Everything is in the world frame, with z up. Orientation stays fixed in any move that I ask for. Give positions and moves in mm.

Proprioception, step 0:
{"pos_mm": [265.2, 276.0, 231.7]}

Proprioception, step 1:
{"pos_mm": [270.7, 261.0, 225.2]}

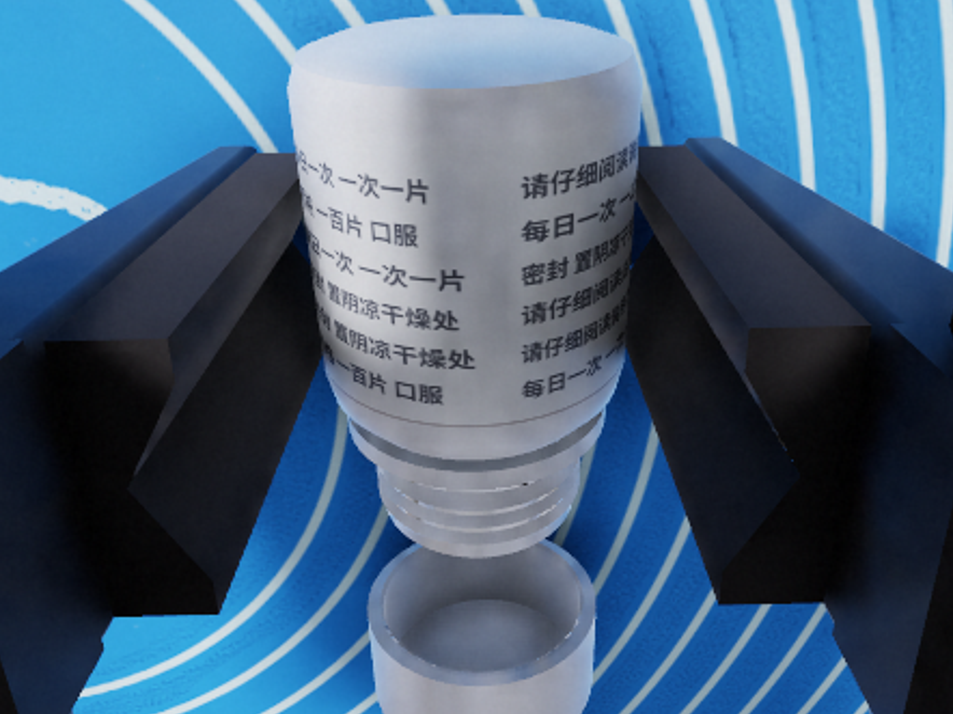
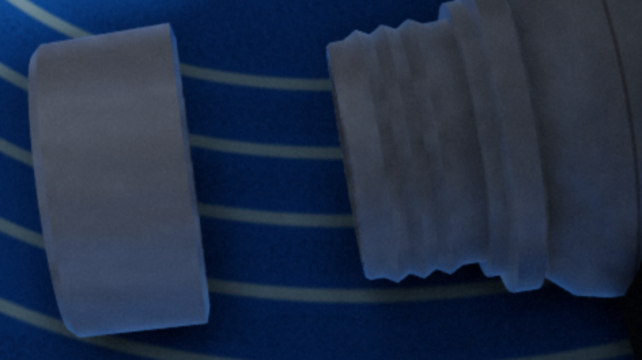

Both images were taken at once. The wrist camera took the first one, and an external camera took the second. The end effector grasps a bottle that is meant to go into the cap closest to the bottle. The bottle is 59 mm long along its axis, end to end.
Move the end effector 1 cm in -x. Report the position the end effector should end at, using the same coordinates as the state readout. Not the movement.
[260.7, 261.0, 225.2]
